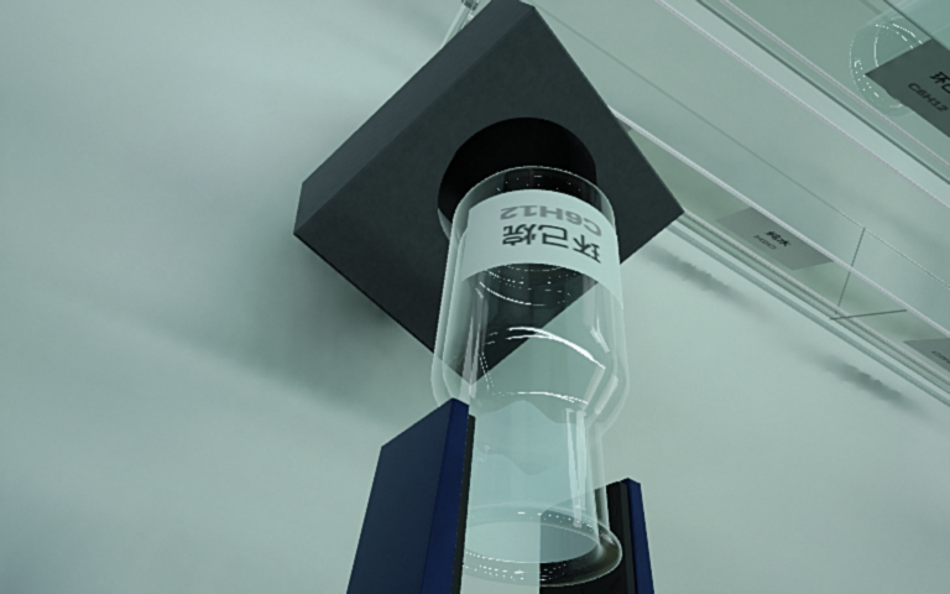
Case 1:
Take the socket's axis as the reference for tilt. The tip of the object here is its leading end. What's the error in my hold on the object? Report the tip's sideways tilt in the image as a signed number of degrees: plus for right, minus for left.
14°
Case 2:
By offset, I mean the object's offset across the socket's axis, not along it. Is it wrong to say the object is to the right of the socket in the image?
No
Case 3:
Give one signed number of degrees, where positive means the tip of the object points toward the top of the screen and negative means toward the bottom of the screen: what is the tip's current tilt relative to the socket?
21
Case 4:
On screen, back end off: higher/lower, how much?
Lower, 21°
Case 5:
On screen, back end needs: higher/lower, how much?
Higher, 21°
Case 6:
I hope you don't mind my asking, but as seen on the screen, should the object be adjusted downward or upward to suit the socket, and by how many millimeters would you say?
Upward, 3.1 mm
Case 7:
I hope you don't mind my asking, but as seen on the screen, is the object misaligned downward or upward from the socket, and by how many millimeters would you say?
Downward, 3.1 mm
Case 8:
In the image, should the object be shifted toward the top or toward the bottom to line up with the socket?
Toward the top
